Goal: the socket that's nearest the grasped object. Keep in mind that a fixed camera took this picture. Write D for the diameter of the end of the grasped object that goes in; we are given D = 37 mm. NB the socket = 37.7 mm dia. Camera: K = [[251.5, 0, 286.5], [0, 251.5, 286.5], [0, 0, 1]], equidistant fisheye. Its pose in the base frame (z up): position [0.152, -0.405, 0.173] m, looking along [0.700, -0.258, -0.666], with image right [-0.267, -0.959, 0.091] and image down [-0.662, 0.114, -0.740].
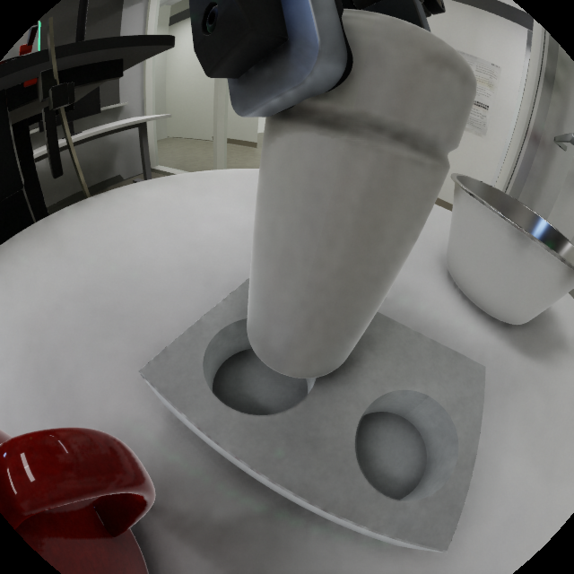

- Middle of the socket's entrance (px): [260, 360]
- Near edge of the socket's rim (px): [250, 414]
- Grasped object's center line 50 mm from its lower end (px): [341, 200]
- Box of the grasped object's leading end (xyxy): [248, 295, 348, 380]
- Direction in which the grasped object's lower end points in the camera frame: [-0.15, 0.71, 0.69]
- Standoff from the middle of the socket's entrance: 1.7 mm
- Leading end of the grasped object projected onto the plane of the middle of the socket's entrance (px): [299, 336]
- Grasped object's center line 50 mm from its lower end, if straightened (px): [327, 194]
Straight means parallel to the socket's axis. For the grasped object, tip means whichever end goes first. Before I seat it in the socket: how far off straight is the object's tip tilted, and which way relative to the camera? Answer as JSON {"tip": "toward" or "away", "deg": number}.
{"tip": "away", "deg": 2}
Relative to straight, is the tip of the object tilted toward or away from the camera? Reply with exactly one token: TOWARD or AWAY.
AWAY
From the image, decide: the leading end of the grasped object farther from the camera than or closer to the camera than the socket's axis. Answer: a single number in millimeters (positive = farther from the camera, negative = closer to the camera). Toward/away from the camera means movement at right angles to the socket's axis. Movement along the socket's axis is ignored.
12.2
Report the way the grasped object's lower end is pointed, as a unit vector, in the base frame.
[0.06, 0.05, -1.00]
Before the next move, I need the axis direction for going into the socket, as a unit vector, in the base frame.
[0.00, 0.00, -1.00]
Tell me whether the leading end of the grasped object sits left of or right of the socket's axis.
Right
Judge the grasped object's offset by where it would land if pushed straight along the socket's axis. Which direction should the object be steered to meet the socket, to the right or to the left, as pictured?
It should be steered to the left.
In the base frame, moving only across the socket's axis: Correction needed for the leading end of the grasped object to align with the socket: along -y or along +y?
+y
